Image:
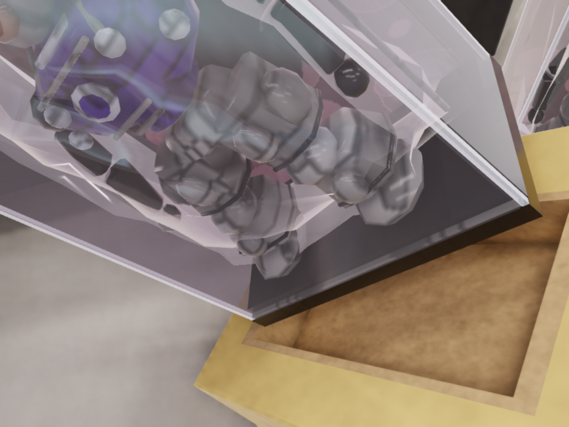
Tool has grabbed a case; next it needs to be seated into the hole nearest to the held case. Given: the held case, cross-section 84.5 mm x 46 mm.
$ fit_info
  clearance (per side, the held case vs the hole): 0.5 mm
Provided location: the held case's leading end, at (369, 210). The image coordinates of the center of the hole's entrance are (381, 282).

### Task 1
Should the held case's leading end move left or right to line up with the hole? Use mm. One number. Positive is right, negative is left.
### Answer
-11.4
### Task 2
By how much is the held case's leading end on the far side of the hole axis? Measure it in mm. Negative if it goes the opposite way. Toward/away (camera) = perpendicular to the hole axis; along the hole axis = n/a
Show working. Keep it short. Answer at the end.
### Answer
Leading end at (369, 210), hole at (381, 282)
Gap along the axis ≈ 11.6 mm
Pushed straight in, it lands at (393, 235)
Its miss has a component of 26.7 px away from the camera
Scale that way ≈ 2.28 px/mm
Offset = 26.7 / 2.28 = 11.7 mm
Final answer: 11.7
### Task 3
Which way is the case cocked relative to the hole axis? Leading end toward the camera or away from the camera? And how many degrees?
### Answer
6 degrees away
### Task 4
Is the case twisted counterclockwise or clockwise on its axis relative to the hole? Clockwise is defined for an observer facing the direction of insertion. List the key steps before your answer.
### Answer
Across its leading end, its midline runs from (270, 262) to (519, 132)
Matched to the hole, that would run from (278, 221) to (520, 193)
So it's rolled about 22° counterclockwise
Final answer: Counterclockwise
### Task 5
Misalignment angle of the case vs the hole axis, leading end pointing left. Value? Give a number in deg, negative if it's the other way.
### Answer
-10
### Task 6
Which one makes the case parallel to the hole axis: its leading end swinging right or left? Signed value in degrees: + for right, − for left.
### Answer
-10
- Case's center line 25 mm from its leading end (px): (305, 168)
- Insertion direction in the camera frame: [0.68, 0.59, 0.44]
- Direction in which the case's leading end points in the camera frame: [0.76, 0.41, 0.50]
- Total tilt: 12 degrees
